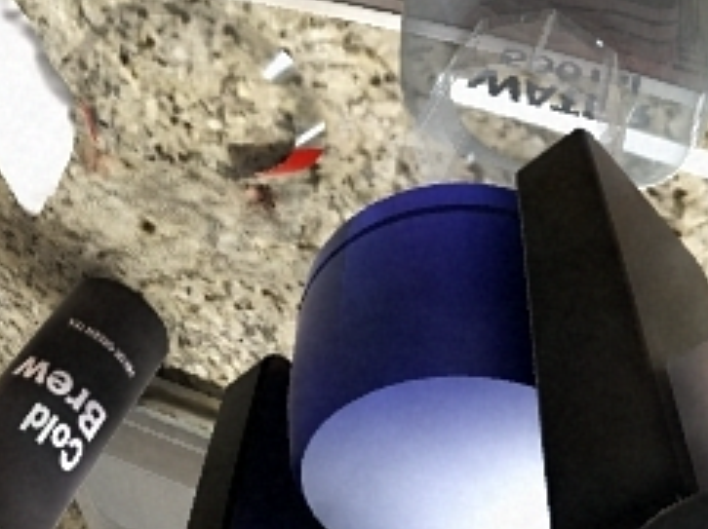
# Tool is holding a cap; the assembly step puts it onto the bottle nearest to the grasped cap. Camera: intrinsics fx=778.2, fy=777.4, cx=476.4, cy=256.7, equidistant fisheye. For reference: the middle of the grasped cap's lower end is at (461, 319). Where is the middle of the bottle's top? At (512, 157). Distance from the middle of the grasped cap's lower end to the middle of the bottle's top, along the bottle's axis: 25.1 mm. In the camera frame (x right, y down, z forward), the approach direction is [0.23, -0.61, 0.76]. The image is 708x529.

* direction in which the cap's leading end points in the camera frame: [-0.01, -0.57, 0.82]
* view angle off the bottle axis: 33°
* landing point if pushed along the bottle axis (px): (510, 182)
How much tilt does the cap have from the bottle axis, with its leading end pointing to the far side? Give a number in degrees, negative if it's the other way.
8
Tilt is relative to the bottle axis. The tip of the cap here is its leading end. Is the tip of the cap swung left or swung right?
It's swung left.
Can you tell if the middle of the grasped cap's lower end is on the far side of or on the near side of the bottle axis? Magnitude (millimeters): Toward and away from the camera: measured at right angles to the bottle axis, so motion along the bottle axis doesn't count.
far side, 3.6 mm
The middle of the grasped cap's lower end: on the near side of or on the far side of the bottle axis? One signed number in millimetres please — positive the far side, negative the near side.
3.6
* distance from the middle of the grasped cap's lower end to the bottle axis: 3.7 mm
